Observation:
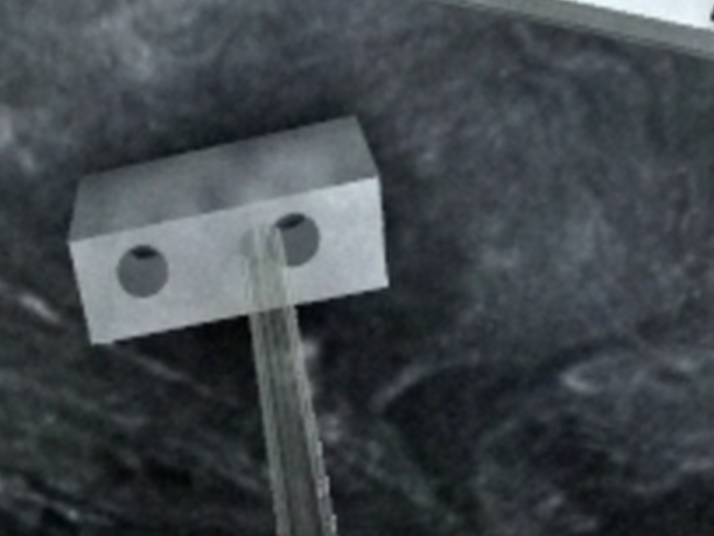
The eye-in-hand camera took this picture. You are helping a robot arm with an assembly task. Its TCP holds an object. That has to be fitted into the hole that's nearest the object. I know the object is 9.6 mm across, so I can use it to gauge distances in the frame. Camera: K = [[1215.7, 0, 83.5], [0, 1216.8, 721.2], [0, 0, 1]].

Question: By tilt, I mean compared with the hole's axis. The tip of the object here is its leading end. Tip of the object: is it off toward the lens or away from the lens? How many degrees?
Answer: Toward the lens, 7°
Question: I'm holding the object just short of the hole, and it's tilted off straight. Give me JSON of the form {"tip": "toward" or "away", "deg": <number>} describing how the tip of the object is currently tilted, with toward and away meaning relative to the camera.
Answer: {"tip": "toward", "deg": 7}
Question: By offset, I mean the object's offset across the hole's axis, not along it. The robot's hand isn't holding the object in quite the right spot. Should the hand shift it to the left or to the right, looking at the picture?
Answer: It should shift it to the right.
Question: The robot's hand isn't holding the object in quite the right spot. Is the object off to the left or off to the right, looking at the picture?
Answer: It's off to the left.
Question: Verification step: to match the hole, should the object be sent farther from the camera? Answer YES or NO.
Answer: YES
